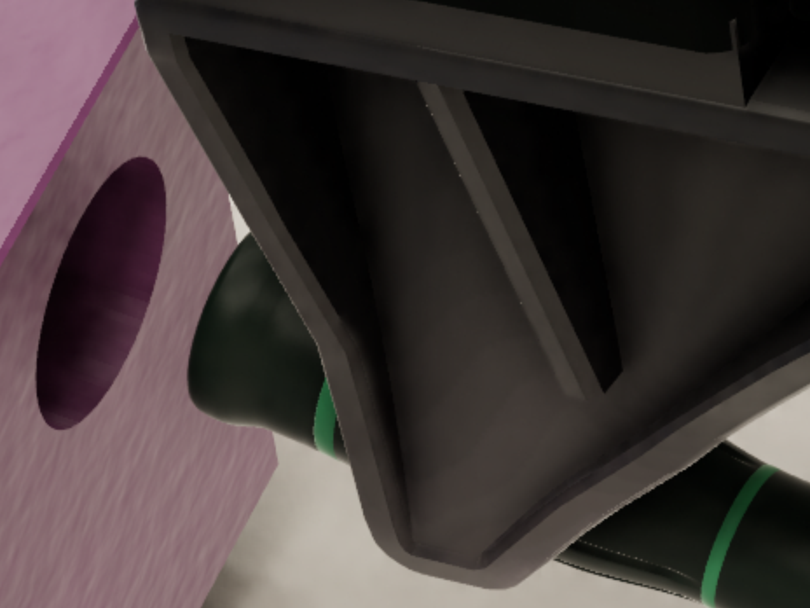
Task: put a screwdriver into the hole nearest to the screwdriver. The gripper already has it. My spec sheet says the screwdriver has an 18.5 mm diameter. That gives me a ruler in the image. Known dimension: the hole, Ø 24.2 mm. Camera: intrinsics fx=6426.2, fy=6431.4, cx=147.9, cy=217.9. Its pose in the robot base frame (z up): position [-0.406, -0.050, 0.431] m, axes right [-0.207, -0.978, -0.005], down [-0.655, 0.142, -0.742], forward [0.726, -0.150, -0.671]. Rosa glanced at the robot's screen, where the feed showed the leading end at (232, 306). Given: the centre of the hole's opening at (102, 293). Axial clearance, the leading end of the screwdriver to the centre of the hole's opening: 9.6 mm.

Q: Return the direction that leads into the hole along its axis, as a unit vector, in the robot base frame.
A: [0.63, 0.78, 0.00]

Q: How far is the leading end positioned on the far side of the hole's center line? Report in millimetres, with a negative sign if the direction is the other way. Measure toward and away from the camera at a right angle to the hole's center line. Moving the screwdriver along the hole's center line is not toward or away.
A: 5

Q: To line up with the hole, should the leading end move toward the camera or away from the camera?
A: Toward

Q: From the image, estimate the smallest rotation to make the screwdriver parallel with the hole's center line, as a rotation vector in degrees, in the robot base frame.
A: [-3, 2, 4]

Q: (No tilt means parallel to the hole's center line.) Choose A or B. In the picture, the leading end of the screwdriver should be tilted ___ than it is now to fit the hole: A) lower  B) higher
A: A

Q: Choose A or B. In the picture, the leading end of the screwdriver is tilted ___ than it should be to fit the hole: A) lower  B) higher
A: B

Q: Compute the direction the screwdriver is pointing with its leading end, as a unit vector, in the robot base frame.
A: [0.67, 0.74, 0.07]

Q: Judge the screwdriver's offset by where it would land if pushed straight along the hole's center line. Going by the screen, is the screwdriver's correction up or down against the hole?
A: The correction is down on the screen.

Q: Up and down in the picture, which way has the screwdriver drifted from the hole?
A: Up

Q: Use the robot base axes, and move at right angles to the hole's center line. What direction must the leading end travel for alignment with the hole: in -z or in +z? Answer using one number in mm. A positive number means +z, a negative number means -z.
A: 2
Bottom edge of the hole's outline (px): (55, 429)
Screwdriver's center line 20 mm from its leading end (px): (440, 400)
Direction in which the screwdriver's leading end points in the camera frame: [-0.86, -0.39, 0.33]
